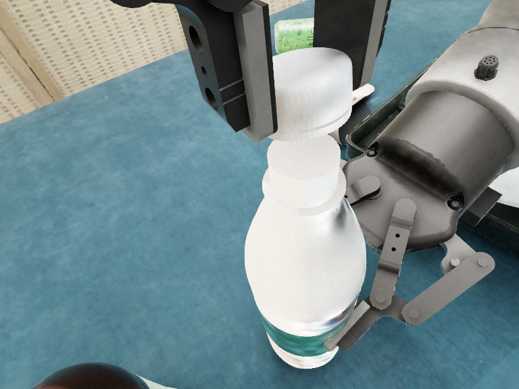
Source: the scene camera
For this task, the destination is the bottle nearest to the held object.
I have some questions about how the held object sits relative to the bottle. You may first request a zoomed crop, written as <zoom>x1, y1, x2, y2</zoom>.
<zoom>220, 30, 400, 210</zoom>
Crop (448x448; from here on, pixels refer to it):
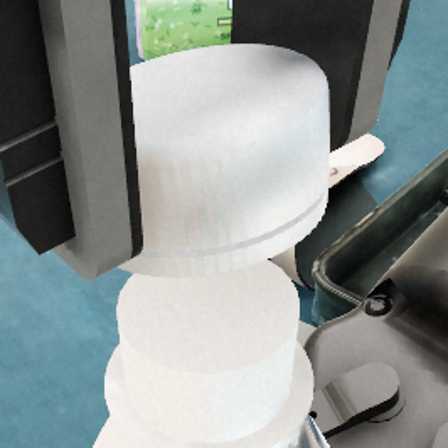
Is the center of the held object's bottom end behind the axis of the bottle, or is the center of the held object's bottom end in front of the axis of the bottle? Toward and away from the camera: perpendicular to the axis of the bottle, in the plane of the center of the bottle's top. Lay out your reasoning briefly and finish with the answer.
Lower end at (205, 213), bottle at (206, 304)
Gap along the axis ≈ 8.6 mm
Pushed straight on, it lands at (205, 261)
Its miss has a component of 43.1 px away from the viewer
Scale that way ≈ 4.87 px/mm
Offset = 43.1 / 4.87 = 8.9 mm
Answer: Behind
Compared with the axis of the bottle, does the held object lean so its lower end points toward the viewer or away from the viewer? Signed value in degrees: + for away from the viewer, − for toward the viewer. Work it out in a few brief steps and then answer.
If it were straight, the held object would be seen about 51° from end-on
It's seen about 62° from end-on
Its upper end leans 62 - 51 = 11° away from the viewer, so its lower end points toward the viewer
Answer: -11
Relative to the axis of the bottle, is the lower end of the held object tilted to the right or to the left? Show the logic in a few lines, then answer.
Lower end at (205, 213)
10 mm back along its center line: (195, 144)
If it were straight, that would be at (205, 150)
The difference has a component of 9.9 px to the left
At about 7.88 px/mm, that's 9.9 / 7.88 = 1.3 mm
Its upper end leans asin(1.3 / 10) = 7° that way, so its lower end points to the right
Answer: Right
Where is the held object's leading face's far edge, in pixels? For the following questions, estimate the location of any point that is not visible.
(207, 162)
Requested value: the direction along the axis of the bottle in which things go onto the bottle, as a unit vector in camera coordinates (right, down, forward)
[0.11, 0.61, 0.79]
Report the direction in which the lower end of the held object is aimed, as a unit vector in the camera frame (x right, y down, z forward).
[0.21, 0.74, 0.64]
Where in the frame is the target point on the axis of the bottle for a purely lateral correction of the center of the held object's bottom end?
(206, 257)
